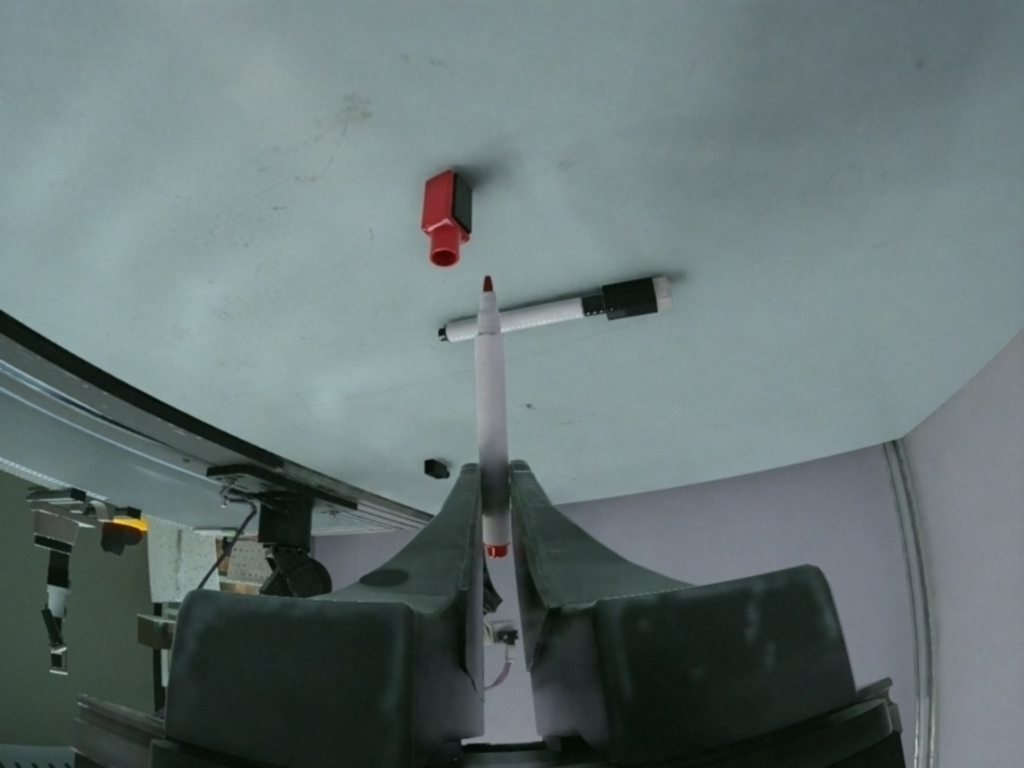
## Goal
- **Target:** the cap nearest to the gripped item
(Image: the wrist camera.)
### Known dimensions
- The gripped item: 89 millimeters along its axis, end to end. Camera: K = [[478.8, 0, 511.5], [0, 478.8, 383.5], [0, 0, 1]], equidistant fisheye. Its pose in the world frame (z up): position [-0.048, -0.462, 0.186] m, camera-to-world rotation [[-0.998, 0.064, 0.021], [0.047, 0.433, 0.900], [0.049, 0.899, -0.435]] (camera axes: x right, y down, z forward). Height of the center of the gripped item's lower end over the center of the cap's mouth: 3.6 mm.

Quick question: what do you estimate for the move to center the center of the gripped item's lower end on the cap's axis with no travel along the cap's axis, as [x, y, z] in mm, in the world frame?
[12.5, -5.6, 0.0]

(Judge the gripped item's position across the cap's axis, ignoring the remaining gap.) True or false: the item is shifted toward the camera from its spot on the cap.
False

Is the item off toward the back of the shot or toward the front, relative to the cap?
Toward the back

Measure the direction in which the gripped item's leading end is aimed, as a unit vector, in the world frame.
[-0.03, -0.50, -0.86]

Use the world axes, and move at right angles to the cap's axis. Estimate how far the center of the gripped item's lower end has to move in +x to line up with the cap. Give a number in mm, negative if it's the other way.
13

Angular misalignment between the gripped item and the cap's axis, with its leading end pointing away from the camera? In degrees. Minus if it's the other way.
-30

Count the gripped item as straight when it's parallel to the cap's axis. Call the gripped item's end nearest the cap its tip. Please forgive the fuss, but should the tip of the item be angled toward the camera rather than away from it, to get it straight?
No

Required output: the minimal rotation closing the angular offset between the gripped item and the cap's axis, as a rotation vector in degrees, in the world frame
[30, -2, 0]
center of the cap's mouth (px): x=444, y=258
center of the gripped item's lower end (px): x=487, y=275
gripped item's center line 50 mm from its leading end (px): x=493, y=438
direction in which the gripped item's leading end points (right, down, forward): [-0.03, -1.00, -0.08]
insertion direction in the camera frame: [-0.05, -0.90, 0.43]
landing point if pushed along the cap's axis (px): x=487, y=266
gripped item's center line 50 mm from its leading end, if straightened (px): x=492, y=430
